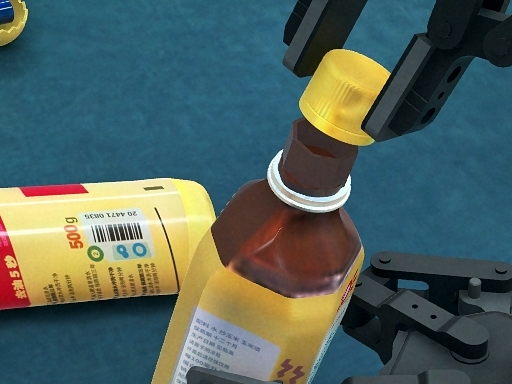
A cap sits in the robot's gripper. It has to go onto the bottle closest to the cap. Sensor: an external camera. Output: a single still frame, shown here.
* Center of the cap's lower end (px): (335,119)
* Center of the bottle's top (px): (326,136)
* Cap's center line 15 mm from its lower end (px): (356,82)
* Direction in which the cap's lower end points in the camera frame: [-0.42, 0.77, 0.48]
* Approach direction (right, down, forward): [-0.24, 0.70, 0.67]
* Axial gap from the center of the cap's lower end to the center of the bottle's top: 0.67 cm
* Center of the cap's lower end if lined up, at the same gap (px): (331,122)
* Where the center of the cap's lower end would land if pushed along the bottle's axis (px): (330,133)

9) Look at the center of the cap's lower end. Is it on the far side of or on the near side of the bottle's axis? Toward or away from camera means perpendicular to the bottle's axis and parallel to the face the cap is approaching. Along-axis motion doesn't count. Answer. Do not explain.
Far side

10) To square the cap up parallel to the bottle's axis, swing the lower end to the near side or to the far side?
Far side

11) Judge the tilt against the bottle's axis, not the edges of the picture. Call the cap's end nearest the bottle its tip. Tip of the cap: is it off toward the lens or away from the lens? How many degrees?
Toward the lens, 14°
